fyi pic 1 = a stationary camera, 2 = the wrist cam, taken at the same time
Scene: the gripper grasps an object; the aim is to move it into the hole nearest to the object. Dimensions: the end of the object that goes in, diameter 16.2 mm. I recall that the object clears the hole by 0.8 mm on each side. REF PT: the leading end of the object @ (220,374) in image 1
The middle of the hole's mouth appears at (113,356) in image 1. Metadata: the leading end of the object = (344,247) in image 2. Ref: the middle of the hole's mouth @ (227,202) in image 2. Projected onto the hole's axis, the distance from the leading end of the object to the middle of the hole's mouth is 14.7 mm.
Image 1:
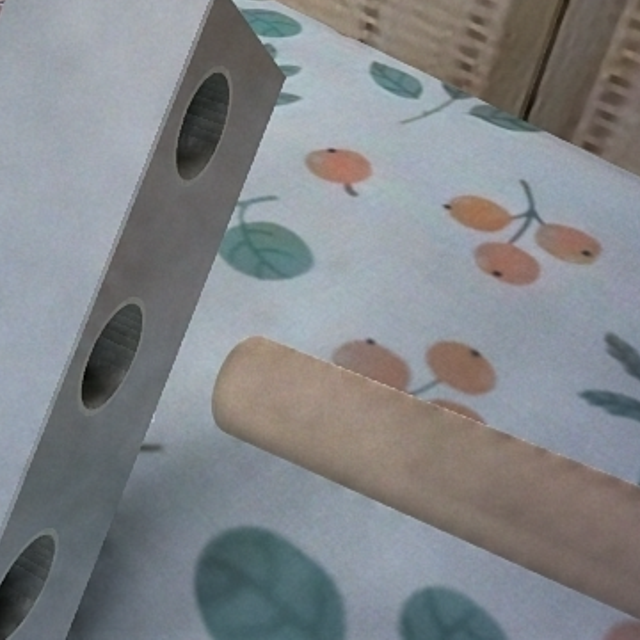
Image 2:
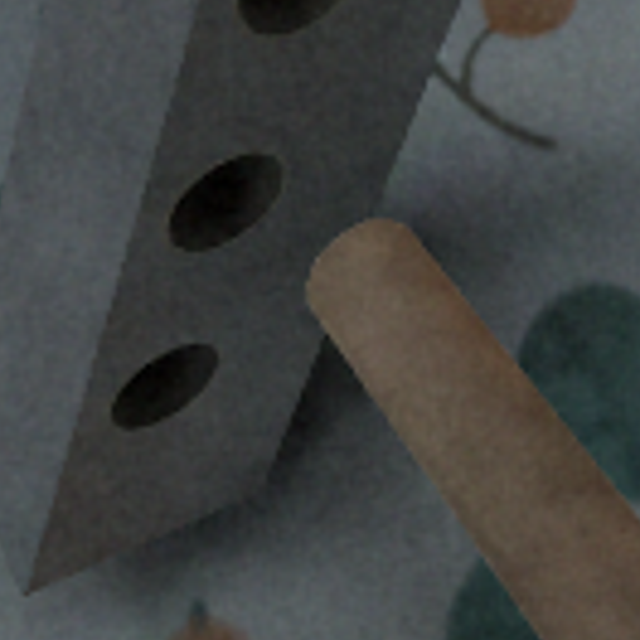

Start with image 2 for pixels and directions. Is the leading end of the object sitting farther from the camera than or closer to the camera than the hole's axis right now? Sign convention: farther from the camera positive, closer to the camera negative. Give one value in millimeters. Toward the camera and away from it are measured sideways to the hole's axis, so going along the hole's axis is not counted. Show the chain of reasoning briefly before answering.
Image 2: leading end at (344,247), hole at (227,202)
Image 1: leading end at (220,374), hole at (113,356)
Let g be the gap along the axis, d the offset away from image 2's camera, and s the offset to the right in image 2
s ≈ 9.1 mm
In image 2 it looks 13.8 mm out along the axis: 0.85 g + 0.53 d - 0.01 s = 13.8
In image 1 it looks -4.5 mm across the axis (down is positive): 0.7 d - 0.72 s = -4.5
Solving: g = 14.5 mm, d = 2.9 mm
Final answer: +2.9

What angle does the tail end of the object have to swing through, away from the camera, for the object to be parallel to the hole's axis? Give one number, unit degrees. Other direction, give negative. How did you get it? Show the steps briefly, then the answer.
If it were straight, the object would be seen about 63° from end-on
It's seen about 61° from end-on
Its tail end leans 63 - 61 = 2° closer to the camera, so its leading end points farther from the camera
Final answer: +2
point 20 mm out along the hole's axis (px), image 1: (228,409)
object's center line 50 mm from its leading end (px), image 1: (546,512)
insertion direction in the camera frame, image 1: [-0.87, -0.33, 0.37]
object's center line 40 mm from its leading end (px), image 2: (535,502)
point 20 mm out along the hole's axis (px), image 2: (303,315)
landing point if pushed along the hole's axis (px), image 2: (287,170)
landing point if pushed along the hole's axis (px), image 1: (141,338)
